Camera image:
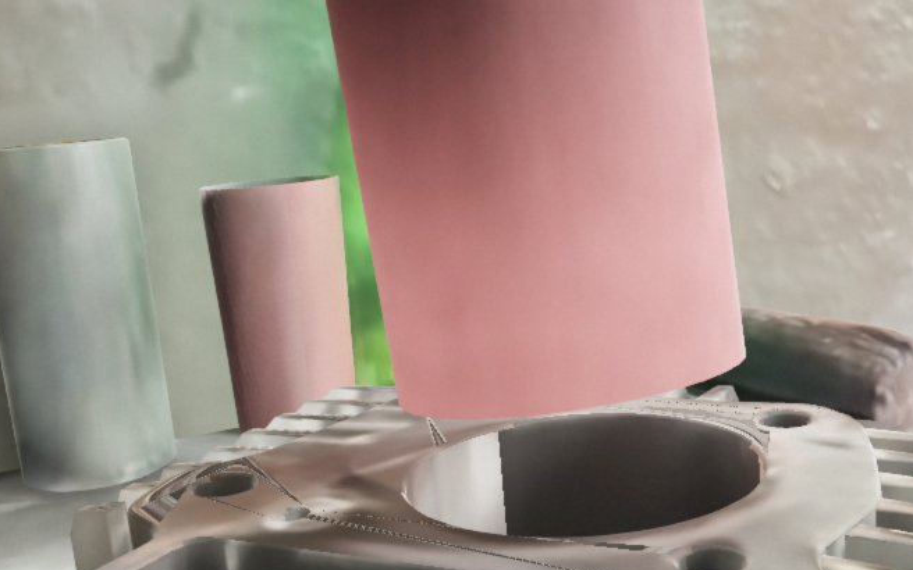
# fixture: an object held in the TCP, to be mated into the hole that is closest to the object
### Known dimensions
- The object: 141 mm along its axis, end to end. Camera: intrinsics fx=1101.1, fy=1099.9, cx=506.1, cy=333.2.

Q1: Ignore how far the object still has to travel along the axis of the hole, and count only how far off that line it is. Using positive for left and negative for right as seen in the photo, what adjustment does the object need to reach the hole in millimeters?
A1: -0.6 mm
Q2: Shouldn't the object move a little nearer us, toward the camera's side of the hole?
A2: Yes
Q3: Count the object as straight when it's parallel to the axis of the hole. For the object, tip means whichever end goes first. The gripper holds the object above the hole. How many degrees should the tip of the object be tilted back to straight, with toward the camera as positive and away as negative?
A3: -4°
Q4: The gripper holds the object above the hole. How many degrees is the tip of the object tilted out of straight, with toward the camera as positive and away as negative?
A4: +4°
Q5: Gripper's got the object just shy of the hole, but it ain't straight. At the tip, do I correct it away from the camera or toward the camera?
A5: Away
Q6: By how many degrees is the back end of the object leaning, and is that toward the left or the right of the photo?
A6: 4°, toward the left.
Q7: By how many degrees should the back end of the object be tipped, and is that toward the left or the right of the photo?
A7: 4°, toward the right.
